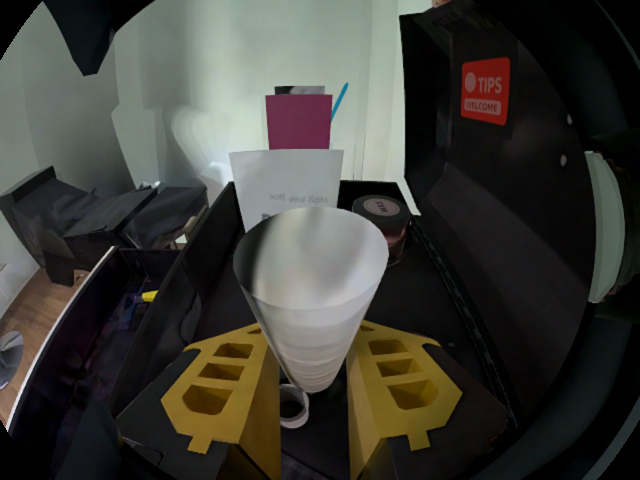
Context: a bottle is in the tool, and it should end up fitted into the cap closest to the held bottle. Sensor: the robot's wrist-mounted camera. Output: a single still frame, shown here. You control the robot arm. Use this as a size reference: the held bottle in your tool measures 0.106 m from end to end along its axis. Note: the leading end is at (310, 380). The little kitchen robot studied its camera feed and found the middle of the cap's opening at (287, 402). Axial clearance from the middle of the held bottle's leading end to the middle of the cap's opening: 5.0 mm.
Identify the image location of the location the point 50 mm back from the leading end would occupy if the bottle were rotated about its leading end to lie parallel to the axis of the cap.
(309, 331)

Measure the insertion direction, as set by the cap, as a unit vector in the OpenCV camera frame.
[-0.02, 0.82, 0.58]

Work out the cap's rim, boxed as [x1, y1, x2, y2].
[270, 387, 304, 418]

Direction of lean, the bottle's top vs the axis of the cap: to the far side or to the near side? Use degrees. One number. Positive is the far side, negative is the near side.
-9

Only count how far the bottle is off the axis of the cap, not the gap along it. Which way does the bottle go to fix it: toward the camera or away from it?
Toward the camera, 10.4 mm.

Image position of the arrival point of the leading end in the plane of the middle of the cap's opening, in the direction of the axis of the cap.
(311, 383)

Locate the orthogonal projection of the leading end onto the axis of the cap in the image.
(286, 400)
